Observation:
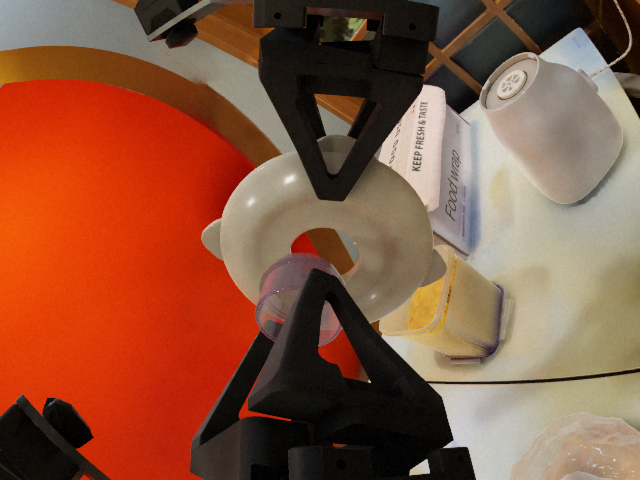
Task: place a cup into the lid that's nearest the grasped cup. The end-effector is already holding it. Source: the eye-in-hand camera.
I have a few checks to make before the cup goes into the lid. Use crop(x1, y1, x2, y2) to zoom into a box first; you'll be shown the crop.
crop(190, 70, 470, 350)
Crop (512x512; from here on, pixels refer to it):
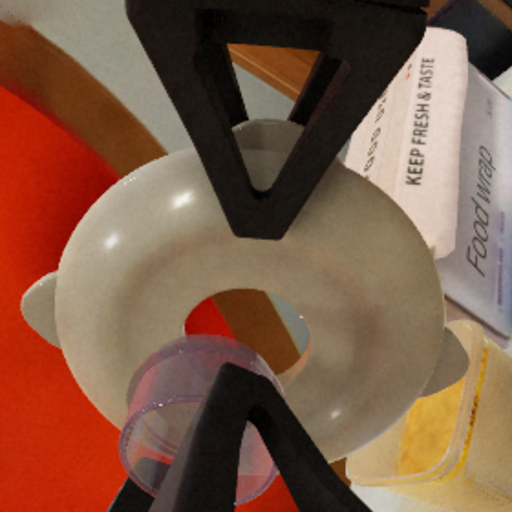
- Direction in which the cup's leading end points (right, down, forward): [0.06, -0.53, 0.85]
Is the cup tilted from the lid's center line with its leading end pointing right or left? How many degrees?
Left, 1°
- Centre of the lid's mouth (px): (244, 355)
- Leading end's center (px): (208, 389)
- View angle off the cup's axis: 40°
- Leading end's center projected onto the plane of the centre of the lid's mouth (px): (216, 341)
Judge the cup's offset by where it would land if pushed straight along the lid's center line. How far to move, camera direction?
4.1 mm away from the camera.
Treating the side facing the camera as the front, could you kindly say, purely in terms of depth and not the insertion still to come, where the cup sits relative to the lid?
In front of it
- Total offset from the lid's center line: 10.7 mm
